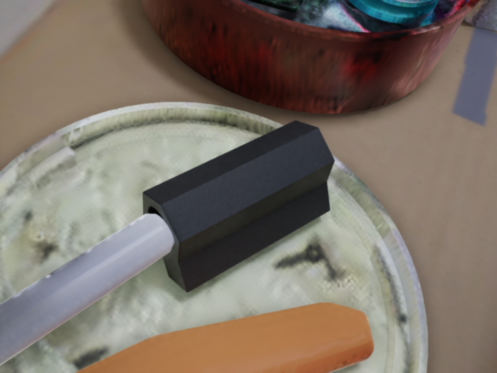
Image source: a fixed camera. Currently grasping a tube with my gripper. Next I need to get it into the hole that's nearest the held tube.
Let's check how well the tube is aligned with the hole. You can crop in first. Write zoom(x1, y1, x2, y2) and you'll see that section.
zoom(0, 140, 220, 360)
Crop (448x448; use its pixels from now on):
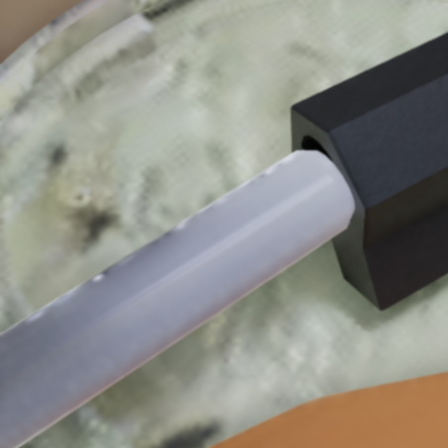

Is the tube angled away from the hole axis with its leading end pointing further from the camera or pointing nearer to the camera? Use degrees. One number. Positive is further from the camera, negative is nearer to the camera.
1

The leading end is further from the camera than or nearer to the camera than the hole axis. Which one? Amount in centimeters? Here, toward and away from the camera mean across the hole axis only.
0.72 cm nearer

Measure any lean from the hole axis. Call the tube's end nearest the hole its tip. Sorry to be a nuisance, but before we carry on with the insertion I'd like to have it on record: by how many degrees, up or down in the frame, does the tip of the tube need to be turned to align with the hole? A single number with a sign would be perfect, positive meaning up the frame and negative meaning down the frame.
-6°
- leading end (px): [332, 182]
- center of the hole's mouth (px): [326, 179]
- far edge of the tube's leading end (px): [321, 188]
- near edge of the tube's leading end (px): [345, 175]
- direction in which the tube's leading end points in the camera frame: [0.75, -0.49, 0.45]
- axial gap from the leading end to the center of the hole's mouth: 0.15 cm
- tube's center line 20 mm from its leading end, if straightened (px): [203, 247]
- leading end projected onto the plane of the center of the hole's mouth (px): [341, 177]
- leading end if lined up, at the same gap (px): [317, 184]
